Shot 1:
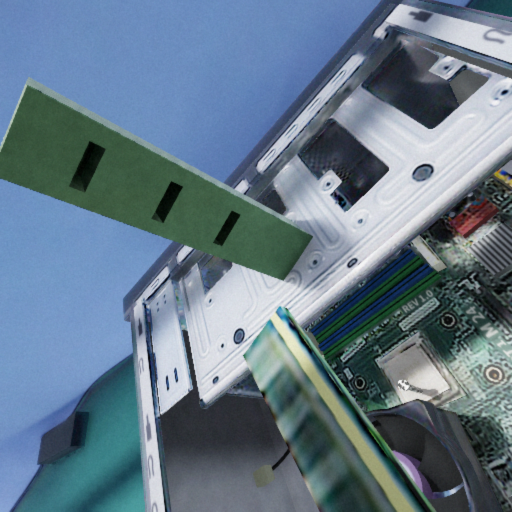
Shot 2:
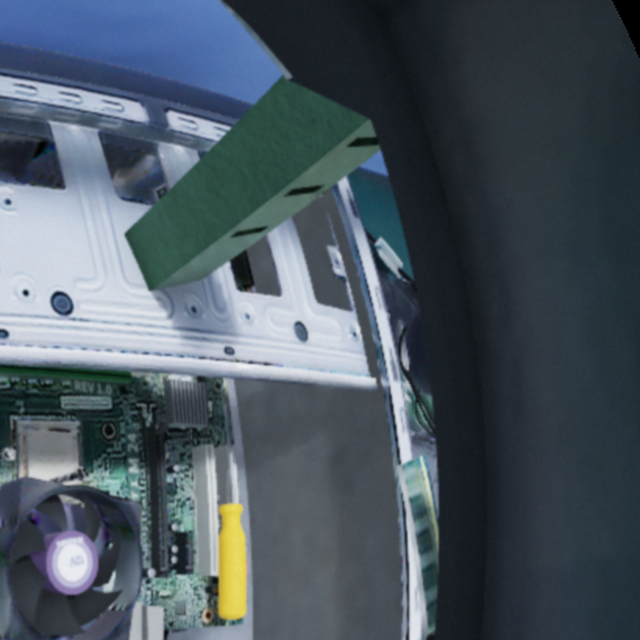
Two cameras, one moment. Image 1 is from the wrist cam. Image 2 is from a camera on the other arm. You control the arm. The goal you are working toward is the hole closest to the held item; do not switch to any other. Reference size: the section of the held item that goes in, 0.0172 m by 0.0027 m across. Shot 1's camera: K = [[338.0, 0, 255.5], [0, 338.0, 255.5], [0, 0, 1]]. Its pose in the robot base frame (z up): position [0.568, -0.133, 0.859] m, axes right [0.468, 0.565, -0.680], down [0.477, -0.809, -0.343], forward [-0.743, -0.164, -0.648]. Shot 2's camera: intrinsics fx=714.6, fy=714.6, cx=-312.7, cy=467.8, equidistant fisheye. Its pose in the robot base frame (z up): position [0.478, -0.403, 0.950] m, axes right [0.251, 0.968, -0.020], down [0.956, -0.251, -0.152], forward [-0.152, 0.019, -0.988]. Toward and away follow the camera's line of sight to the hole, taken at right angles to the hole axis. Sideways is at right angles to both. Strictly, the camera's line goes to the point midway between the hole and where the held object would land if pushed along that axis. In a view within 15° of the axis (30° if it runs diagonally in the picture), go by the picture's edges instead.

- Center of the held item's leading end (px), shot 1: [264, 331]
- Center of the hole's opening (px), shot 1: [167, 202]
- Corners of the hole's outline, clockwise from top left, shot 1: [171, 180], [183, 186], [163, 223], [151, 218]
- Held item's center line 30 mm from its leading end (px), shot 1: [330, 440]
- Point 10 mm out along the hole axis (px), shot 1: [172, 210]
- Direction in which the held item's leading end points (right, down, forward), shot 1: [-0.40, -0.52, 0.76]
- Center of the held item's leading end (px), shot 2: [411, 460]
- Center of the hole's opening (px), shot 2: [304, 190]
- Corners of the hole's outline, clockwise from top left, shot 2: [282, 196], [292, 188], [325, 184], [315, 192]
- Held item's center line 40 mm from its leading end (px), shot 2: [432, 573]
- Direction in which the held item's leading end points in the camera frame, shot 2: [-0.18, -0.96, 0.19]
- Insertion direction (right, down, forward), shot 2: [-0.25, -0.96, 0.15]
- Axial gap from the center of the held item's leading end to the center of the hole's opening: 101 mm
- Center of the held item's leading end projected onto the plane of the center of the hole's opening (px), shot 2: [313, 185]
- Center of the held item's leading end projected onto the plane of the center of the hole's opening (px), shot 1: [161, 196]

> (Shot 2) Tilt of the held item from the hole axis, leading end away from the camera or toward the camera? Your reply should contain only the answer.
Away

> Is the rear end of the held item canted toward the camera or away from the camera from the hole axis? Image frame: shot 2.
Toward

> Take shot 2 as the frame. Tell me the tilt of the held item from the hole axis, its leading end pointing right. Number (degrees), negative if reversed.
0

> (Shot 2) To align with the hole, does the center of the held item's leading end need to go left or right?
Left

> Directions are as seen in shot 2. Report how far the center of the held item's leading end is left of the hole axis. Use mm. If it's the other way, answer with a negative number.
-4

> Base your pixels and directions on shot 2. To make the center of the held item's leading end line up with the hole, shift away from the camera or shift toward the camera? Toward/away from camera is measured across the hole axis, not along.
Away

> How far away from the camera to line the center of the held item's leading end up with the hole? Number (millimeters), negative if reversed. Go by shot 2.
1

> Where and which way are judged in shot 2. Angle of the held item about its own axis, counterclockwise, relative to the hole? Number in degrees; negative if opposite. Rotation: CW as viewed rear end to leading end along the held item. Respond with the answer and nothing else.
-1

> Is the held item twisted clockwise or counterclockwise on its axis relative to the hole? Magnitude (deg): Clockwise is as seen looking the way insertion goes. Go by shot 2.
Clockwise, 1°
